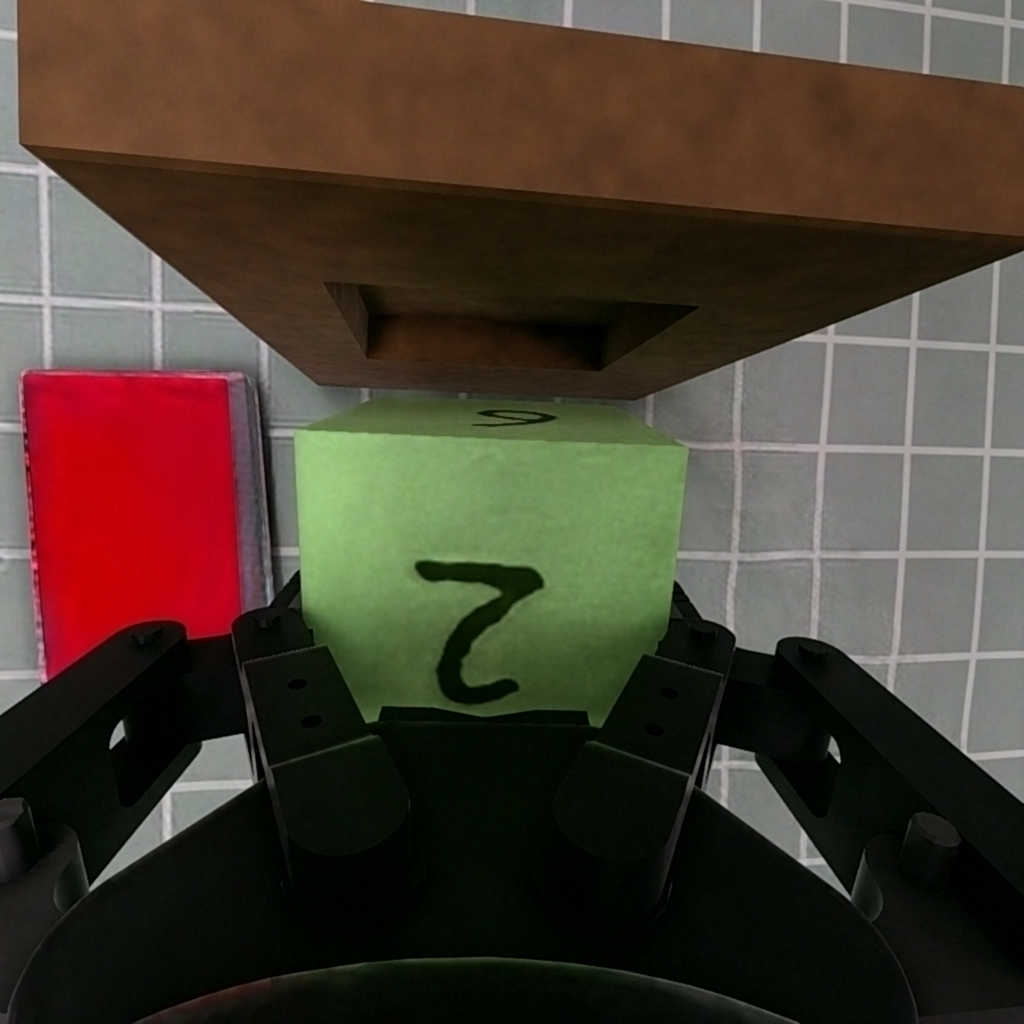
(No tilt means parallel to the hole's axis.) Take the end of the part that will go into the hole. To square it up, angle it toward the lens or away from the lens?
Away from the lens

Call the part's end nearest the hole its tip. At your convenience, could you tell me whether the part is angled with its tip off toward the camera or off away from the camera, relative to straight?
Toward

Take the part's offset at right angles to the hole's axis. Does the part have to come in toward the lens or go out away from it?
out

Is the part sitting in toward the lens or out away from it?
in

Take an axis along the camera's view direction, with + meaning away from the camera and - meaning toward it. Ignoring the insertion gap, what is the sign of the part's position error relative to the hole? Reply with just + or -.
-
